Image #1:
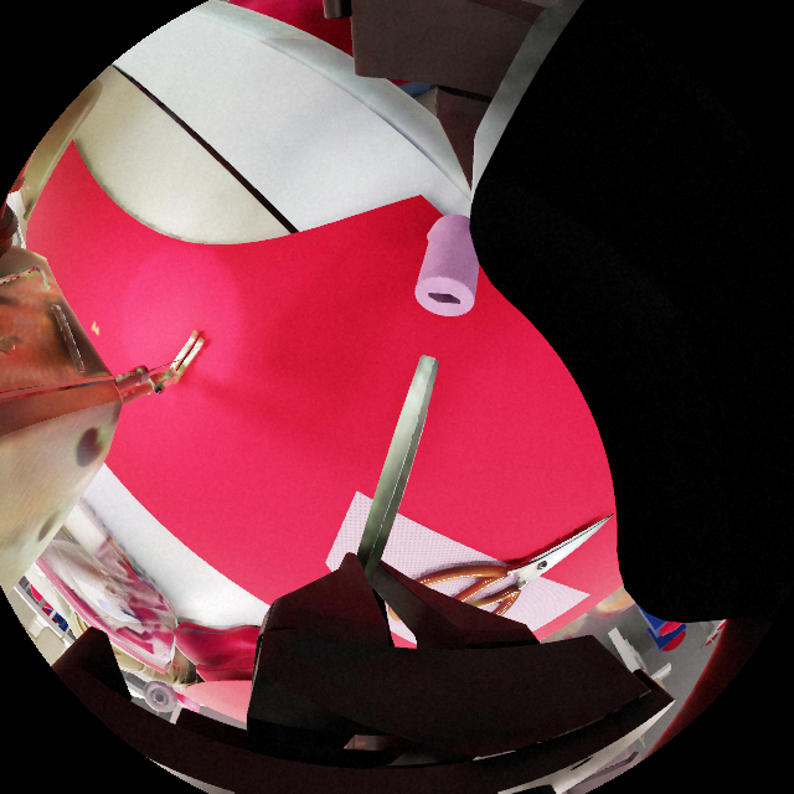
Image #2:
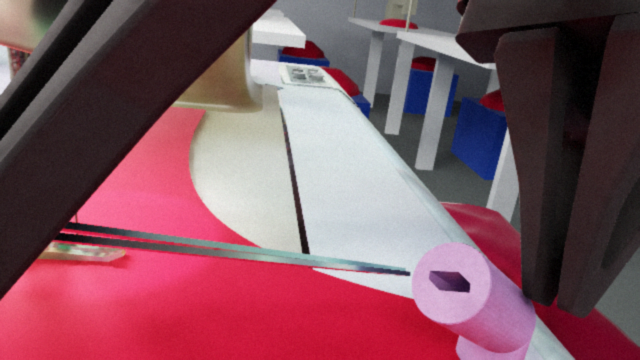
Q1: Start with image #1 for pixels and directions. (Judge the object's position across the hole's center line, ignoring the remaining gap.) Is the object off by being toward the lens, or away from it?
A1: Away from the lens, 5 mm.
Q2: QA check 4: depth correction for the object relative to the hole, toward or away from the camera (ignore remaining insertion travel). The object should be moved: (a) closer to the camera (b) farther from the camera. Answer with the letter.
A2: a
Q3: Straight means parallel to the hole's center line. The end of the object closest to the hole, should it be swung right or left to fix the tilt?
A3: It should be swung left.
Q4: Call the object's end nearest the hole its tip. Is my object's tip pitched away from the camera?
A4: No.
